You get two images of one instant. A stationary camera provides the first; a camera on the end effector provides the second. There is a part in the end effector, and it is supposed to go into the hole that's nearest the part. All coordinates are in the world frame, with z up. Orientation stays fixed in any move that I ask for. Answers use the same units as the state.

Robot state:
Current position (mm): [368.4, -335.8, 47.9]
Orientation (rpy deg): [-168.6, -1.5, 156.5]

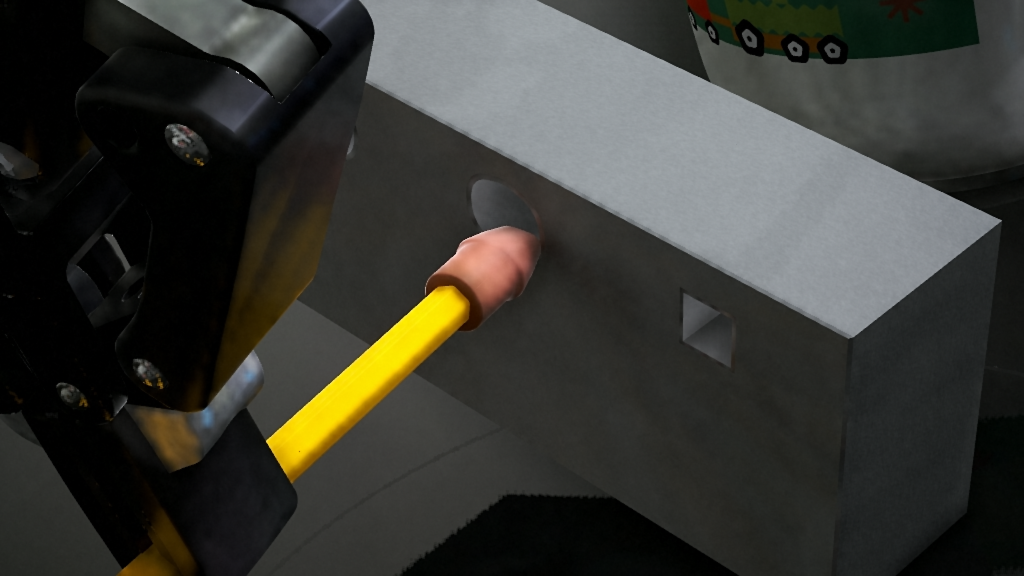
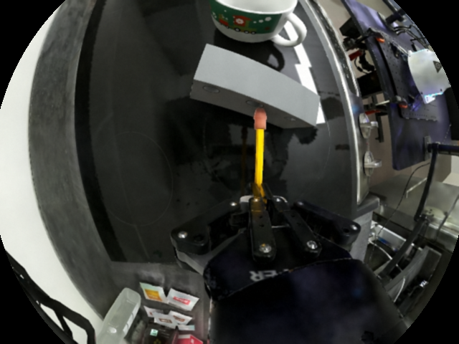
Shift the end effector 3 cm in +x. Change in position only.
[30.0, 0.0, 0.0]
